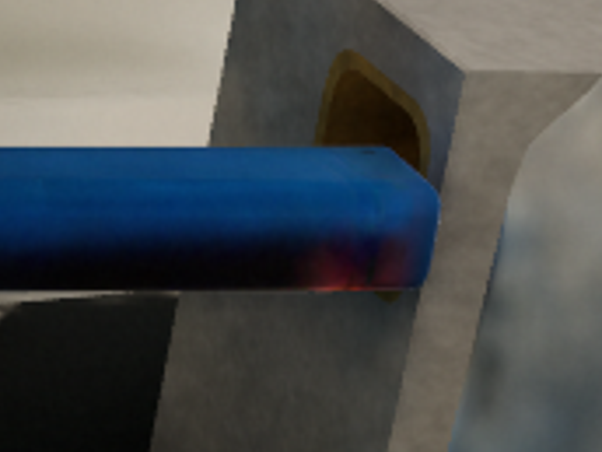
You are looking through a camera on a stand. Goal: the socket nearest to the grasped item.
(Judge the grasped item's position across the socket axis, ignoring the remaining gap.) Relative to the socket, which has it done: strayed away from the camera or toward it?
toward

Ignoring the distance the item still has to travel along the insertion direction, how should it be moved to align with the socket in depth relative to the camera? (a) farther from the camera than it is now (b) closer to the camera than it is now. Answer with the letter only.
a

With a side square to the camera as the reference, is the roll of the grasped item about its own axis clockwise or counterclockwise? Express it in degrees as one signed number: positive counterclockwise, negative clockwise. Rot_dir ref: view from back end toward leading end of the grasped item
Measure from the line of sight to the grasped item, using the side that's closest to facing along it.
-23

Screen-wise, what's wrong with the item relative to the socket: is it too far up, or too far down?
It's too far down on the screen.

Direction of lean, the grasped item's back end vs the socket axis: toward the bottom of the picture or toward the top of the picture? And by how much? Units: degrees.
0°

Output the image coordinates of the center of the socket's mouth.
(366, 172)

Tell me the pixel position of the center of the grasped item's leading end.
(414, 217)

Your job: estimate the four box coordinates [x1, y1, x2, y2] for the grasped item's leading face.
[377, 148, 451, 286]

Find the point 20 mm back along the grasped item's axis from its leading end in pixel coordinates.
(230, 218)

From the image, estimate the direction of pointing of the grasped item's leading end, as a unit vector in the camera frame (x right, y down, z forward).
[0.89, 0.01, 0.45]

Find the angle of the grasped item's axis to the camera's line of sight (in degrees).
60

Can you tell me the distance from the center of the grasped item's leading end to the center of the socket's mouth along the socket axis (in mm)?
0.7

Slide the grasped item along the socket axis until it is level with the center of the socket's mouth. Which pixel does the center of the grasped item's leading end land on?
(421, 217)

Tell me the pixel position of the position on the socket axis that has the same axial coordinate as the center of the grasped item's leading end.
(360, 172)

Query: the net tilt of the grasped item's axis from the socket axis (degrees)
1
